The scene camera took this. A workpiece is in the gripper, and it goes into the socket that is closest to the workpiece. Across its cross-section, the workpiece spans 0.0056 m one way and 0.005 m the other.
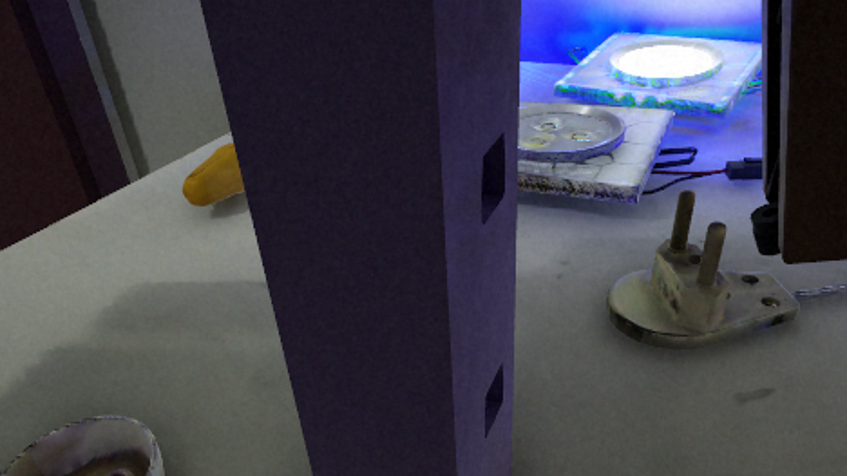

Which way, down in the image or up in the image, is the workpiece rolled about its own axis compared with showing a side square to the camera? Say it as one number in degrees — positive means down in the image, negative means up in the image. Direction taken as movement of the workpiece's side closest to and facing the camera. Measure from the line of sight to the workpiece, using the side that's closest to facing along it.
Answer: 32

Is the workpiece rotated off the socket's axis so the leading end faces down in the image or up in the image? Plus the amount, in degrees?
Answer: 25° down

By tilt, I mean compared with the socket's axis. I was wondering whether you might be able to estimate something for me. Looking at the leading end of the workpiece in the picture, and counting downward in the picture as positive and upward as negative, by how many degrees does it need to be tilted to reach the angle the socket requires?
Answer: -25°

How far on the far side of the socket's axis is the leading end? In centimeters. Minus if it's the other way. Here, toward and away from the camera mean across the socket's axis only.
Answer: 0.45

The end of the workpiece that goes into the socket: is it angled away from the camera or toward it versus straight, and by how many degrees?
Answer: Away from the camera, 5°

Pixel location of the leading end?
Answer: (753, 234)

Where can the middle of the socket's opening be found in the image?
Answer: (493, 178)

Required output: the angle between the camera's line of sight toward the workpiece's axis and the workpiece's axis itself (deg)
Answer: 88

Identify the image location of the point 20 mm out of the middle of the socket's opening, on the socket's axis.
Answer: (637, 192)

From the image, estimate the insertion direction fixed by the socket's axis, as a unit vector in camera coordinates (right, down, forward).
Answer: [-0.89, -0.18, 0.41]

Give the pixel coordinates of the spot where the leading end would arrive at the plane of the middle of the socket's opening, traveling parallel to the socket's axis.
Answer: (498, 204)

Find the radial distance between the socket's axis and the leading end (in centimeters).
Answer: 0.59
